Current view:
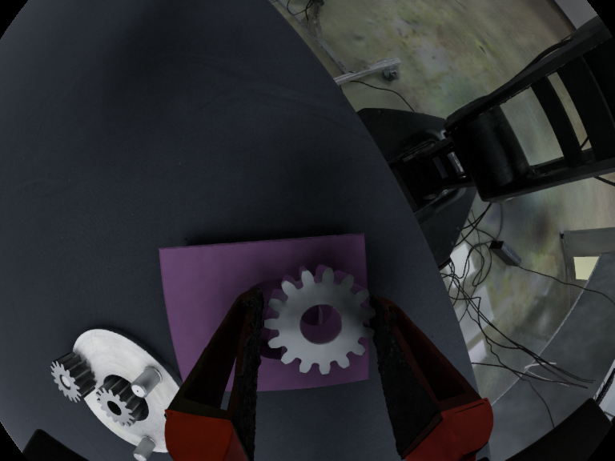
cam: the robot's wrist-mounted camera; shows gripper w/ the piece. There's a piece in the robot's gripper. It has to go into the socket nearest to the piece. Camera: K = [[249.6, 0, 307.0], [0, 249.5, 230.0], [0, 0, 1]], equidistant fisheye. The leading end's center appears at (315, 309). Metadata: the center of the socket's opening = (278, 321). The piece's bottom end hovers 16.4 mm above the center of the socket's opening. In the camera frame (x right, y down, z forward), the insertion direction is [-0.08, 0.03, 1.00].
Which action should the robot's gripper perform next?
Tilt the piece's tail end 3.6° farther from the camera, pivoting on its leading end. Move the piece 1.8 cm left and 1.0 cm farther from the camera. Then push it straight in.
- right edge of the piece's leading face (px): (359, 303)
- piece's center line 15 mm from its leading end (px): (318, 318)
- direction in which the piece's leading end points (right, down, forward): [-0.07, 0.09, 0.99]
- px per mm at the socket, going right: 1.9
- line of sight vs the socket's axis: 19.4°
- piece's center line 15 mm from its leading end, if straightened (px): (319, 320)
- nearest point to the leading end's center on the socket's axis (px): (277, 332)
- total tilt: 3.7°
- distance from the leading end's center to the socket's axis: 2.1 cm
